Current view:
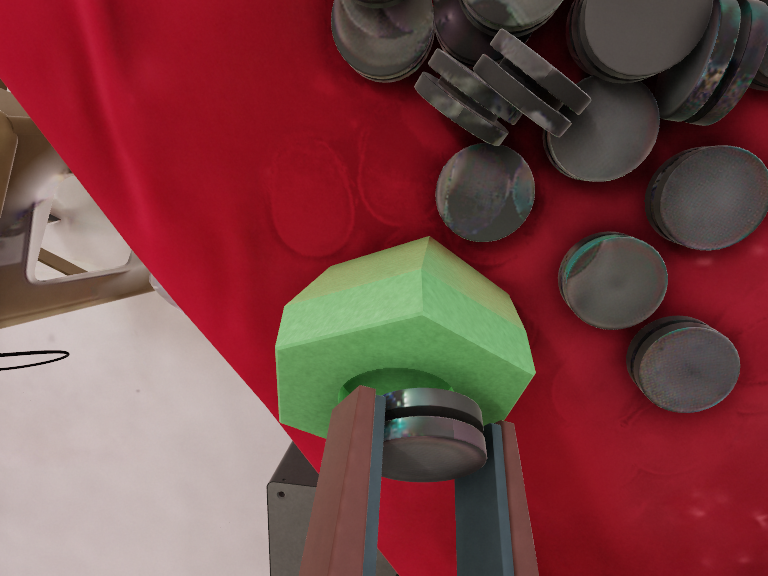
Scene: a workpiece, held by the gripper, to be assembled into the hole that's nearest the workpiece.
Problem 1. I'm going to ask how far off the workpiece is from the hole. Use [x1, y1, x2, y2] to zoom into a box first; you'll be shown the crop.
[250, 270, 540, 560]
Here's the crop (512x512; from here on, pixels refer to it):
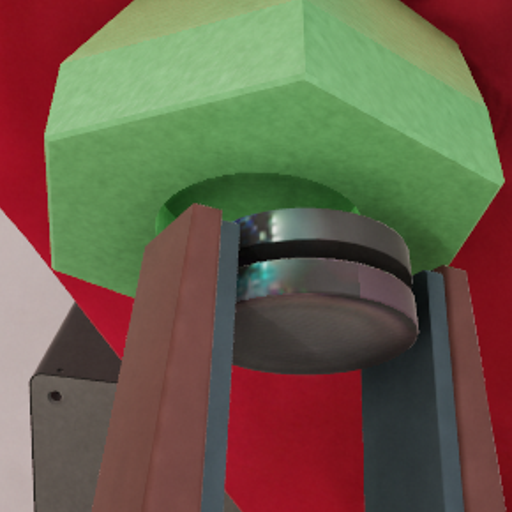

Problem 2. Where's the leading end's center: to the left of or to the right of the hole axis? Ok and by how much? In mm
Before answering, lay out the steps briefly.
Leading end at [302, 257], hole at [259, 231]
Gap along the axis ≈ 8.1 mm
Pushed straight in, it lands at [301, 212]
Its miss has a component of 42.4 px to the right
Scale that way ≈ 5.98 px/mm
Offset = 42.4 / 5.98 = 7.1 mm
Final answer: Right, 7.1 mm

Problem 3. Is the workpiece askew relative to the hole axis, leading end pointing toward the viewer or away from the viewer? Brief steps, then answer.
If it were straight, the workpiece would be seen about 62° from end-on
It's seen about 65° from end-on
Its tail end leans 65 - 62 = 3° away from the viewer, so its leading end points toward the viewer
Final answer: Toward

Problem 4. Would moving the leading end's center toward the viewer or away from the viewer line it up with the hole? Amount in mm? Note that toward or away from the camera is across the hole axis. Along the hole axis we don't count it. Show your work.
Leading end at [302, 257], hole at [259, 231]
Gap along the axis ≈ 8.1 mm
Pushed straight in, it lands at [301, 212]
Its miss has a component of 18.7 px toward the viewer
Scale that way ≈ 3.13 px/mm
Offset = 18.7 / 3.13 = 6.0 mm
Final answer: Away, 6.0 mm

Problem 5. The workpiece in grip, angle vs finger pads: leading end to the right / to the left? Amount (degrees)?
0°
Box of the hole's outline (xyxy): [154, 172, 362, 280]
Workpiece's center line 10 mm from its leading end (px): [304, 319]
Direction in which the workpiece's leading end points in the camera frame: [0.02, -0.76, 0.65]
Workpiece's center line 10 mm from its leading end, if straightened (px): [304, 318]
